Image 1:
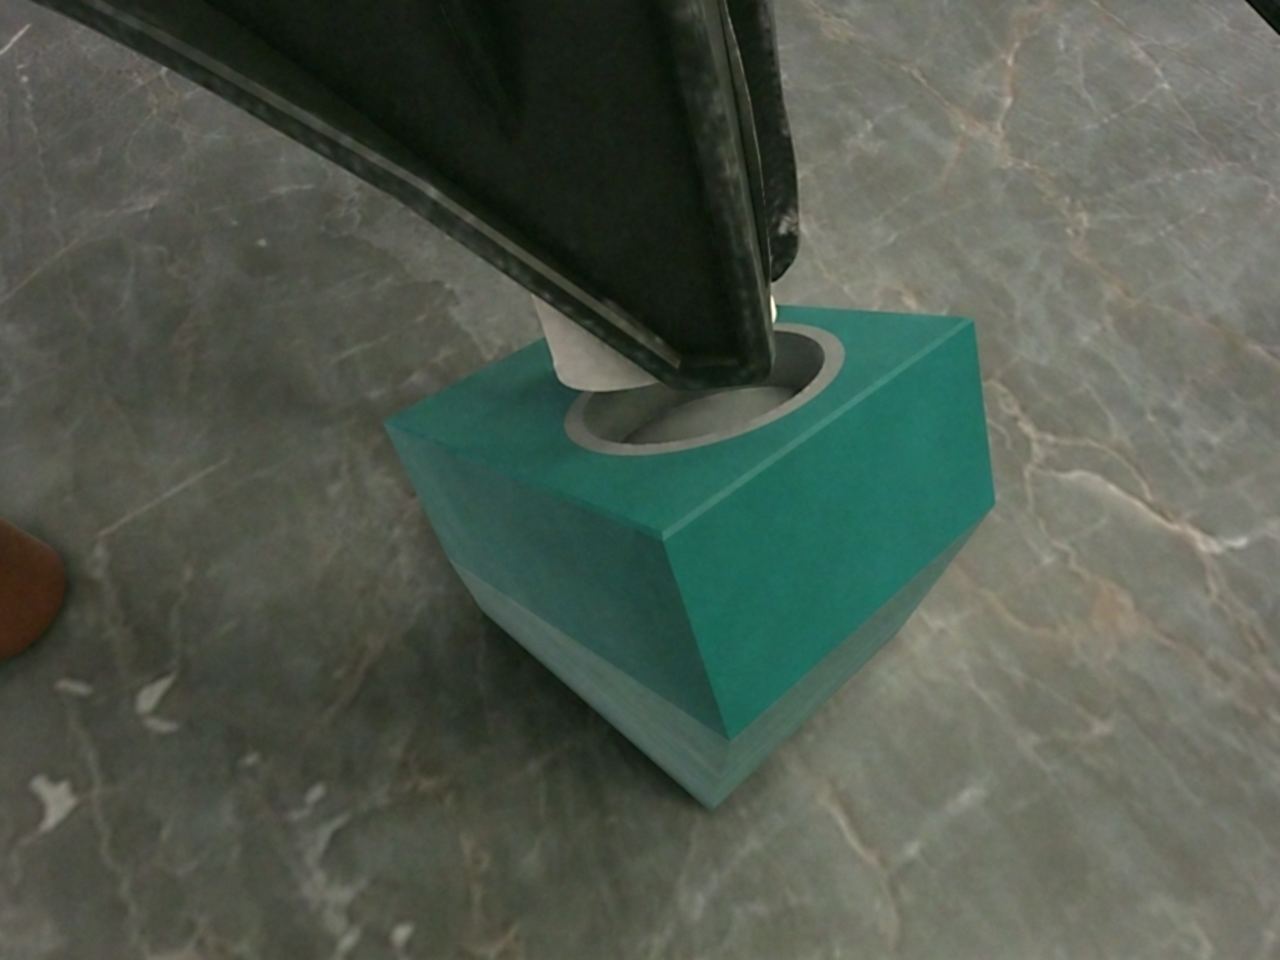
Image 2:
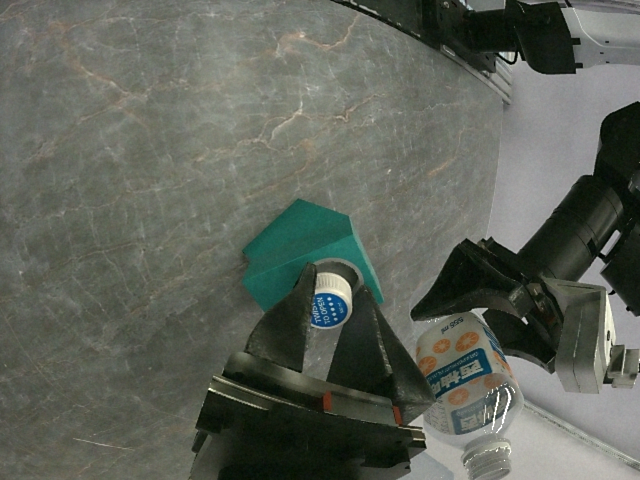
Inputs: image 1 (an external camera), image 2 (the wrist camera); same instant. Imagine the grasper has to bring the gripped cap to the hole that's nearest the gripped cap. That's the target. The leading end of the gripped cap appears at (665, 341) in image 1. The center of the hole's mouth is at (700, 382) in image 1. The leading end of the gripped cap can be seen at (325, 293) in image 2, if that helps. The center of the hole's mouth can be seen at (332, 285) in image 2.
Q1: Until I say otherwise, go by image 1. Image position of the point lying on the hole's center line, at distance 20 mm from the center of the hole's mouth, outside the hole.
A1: (659, 238)

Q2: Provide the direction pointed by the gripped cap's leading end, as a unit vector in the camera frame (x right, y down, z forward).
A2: [0.28, 0.86, 0.44]

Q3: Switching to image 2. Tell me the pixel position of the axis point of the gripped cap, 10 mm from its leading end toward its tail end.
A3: (325, 304)

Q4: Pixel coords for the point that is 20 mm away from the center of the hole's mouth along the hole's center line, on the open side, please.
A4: (332, 306)

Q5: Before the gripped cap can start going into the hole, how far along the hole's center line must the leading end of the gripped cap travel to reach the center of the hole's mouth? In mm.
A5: 5.7 mm

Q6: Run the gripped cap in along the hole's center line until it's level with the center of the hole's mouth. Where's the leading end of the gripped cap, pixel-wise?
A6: (325, 288)

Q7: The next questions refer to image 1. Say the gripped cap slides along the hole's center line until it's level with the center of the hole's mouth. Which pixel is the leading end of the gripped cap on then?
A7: (676, 379)

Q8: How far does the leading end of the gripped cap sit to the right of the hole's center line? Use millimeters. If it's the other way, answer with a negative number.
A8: -3.0

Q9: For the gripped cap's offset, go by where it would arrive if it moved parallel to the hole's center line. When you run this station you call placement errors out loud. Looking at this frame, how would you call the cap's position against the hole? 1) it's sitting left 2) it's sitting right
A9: 1

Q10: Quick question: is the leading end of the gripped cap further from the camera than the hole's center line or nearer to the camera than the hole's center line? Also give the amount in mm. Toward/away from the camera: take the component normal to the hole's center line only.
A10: further, 3.6 mm

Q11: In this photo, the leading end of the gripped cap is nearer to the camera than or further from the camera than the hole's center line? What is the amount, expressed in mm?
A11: further, 3.6 mm

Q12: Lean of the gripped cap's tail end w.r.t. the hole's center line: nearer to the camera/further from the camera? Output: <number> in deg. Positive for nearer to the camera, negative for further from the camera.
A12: -1

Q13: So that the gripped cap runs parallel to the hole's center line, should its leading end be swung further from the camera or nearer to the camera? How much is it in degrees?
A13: further, 1°
